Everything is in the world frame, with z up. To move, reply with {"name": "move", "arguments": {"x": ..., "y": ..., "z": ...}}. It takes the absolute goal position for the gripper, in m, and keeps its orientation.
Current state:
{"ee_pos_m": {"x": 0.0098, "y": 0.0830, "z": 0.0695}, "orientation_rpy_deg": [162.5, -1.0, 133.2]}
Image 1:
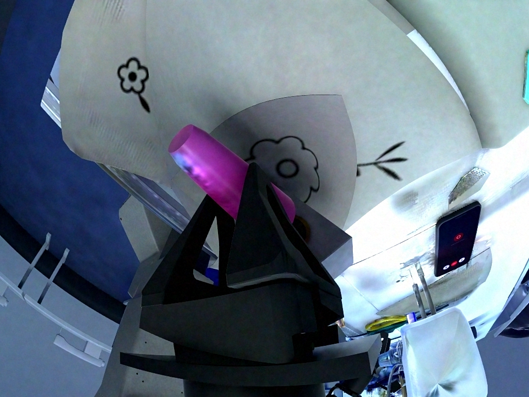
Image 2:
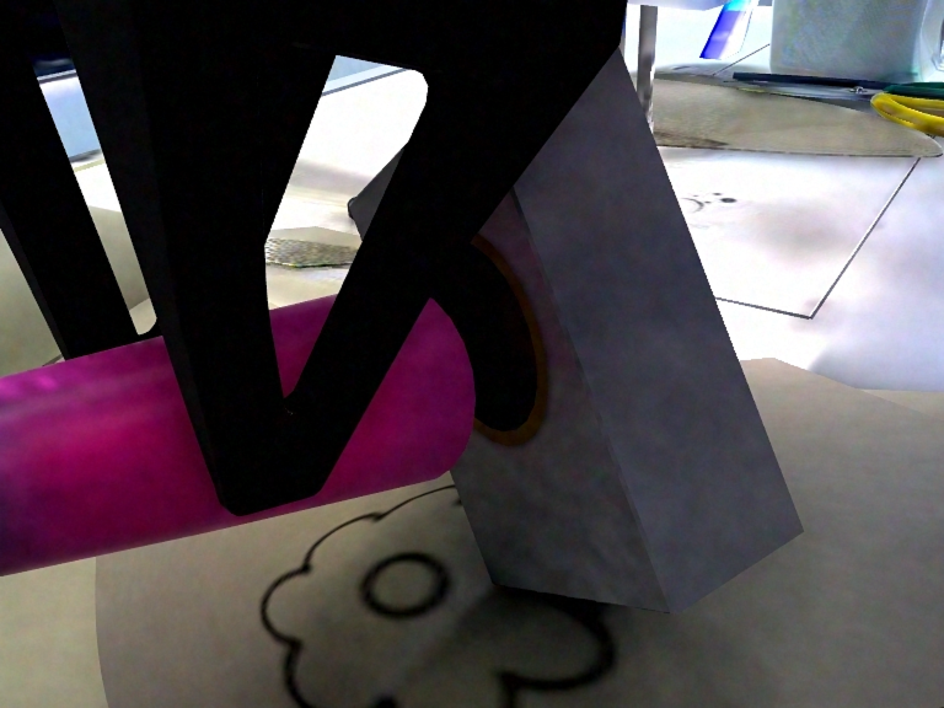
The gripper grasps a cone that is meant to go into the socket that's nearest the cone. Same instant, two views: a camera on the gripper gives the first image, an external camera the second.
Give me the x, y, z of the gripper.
{"x": 0.0098, "y": 0.0830, "z": 0.0695}
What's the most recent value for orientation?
[162.5, -1.0, 133.2]
